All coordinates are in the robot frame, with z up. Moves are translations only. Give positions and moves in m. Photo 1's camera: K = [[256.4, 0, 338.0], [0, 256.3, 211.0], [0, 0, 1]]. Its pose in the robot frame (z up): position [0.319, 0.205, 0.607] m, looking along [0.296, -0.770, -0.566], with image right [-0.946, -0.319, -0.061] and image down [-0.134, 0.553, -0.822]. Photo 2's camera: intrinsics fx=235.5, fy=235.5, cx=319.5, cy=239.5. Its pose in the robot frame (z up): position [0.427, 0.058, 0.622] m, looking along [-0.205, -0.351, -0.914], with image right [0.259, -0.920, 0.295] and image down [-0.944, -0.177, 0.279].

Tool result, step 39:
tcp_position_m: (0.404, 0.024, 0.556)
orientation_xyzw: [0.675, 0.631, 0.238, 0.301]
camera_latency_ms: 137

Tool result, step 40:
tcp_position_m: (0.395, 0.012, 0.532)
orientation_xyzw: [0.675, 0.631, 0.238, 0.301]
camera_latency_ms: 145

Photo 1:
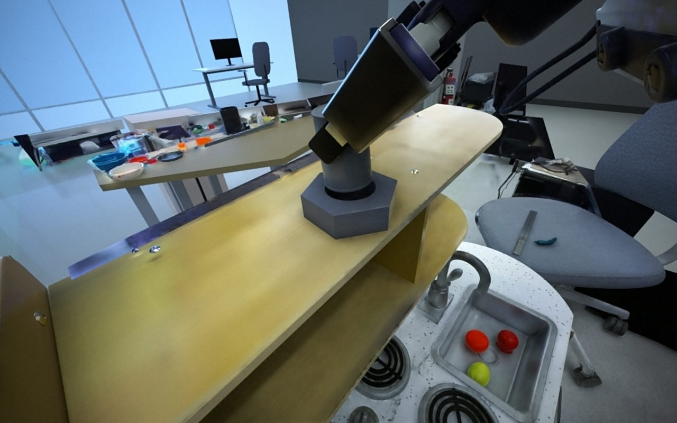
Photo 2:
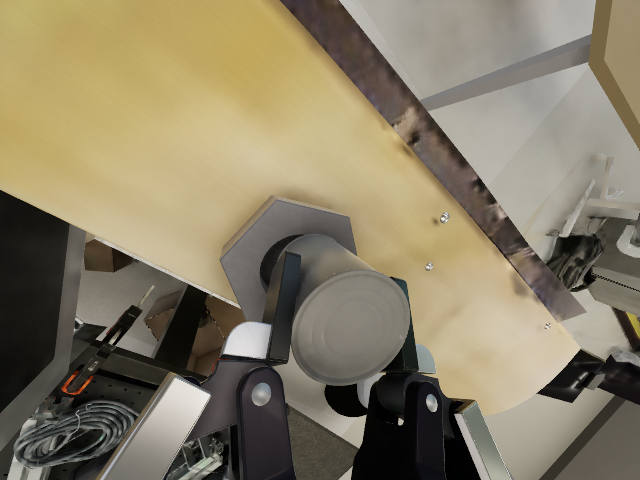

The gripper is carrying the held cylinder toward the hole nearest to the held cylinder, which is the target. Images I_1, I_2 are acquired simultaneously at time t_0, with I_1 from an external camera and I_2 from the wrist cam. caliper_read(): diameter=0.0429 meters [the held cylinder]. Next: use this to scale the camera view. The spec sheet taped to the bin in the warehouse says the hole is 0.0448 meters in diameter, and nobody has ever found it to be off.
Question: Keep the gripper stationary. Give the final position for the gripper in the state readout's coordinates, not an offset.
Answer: (0.395, 0.012, 0.532)
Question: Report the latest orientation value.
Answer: [0.675, 0.631, 0.238, 0.301]
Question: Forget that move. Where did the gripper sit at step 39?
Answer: (0.404, 0.024, 0.556)
